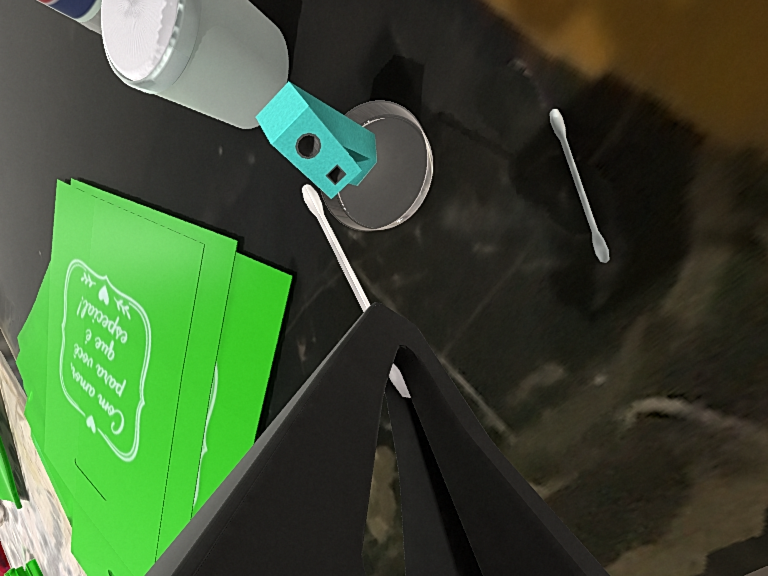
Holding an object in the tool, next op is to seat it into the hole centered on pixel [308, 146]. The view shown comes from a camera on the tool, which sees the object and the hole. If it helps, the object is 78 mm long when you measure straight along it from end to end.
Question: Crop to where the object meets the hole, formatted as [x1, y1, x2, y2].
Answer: [230, 80, 400, 250]
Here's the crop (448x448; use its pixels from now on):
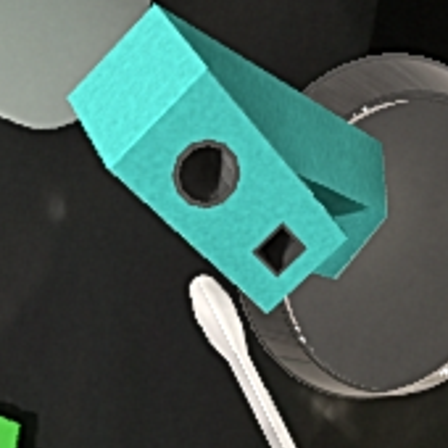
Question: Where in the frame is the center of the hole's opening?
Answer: [206, 174]
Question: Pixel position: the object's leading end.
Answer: [200, 281]
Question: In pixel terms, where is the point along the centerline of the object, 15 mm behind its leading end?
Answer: [236, 354]
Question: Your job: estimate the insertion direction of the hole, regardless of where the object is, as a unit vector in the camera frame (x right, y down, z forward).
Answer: [-0.46, -0.71, 0.53]
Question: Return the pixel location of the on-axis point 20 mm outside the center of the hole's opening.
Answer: [254, 242]
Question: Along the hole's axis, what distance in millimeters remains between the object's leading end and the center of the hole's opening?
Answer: 26.4 mm
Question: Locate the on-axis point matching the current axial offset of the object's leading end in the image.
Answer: [271, 267]
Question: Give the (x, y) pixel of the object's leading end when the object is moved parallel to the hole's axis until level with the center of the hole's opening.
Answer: [141, 184]
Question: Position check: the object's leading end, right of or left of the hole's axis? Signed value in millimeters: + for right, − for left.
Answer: -9.0
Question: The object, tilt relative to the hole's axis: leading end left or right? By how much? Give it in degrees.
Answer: Right, 3°
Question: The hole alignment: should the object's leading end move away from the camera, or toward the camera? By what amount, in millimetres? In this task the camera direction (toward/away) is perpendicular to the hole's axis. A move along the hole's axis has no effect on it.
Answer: Away, 4.3 mm
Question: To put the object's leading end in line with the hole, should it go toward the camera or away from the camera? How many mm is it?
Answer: Away, 4.3 mm
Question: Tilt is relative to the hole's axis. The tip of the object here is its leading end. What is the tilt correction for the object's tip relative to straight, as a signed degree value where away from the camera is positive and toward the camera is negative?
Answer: +2°
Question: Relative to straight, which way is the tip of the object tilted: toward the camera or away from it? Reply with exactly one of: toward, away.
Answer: toward
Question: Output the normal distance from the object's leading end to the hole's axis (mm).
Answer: 10.0 mm
